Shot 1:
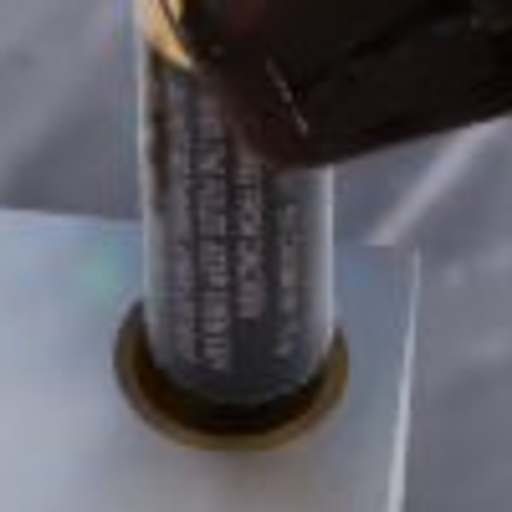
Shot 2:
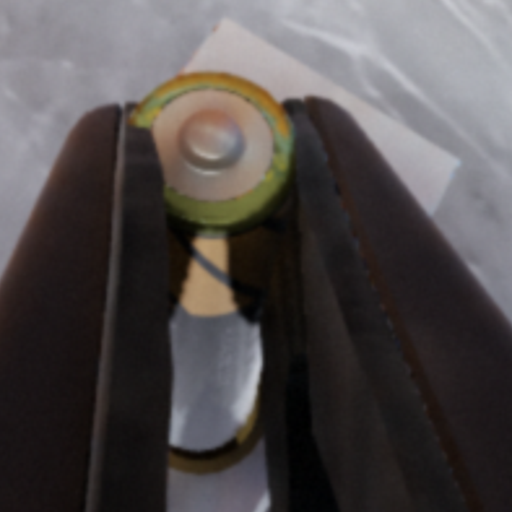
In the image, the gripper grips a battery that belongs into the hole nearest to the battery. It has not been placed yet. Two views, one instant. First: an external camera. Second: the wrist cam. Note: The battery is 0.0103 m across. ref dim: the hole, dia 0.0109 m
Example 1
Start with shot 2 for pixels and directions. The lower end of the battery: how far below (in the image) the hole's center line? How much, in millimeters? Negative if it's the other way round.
0.3
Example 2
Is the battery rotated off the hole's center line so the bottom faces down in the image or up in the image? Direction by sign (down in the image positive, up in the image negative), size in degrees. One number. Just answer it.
4
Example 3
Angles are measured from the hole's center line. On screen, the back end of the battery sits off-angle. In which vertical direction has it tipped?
Up
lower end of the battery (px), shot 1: [240, 334]
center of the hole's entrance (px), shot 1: [231, 359]
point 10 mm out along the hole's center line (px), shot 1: [237, 246]
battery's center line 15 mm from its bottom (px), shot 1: [236, 172]
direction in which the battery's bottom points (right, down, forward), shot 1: [0.03, 0.59, 0.81]
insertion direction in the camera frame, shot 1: [-0.03, 0.63, 0.78]
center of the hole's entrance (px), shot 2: [198, 392]
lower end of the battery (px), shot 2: [195, 389]
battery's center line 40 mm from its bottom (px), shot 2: [209, 169]
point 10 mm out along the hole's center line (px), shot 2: [202, 360]
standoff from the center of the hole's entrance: 2.4 mm
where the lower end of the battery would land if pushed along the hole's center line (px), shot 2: [195, 396]
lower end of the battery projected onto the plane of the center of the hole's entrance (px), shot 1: [239, 361]
